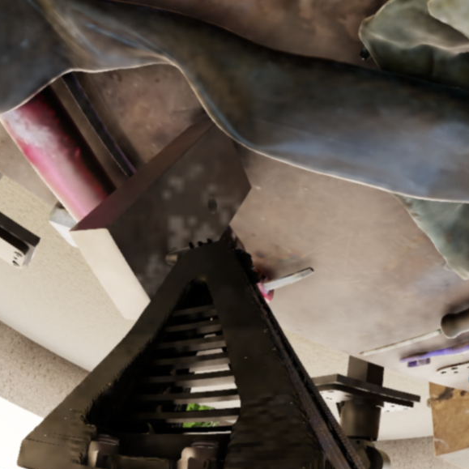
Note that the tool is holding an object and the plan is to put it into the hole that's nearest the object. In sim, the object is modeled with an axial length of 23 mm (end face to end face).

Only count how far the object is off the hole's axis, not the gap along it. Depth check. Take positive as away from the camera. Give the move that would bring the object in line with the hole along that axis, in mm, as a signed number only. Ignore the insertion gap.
+3.5
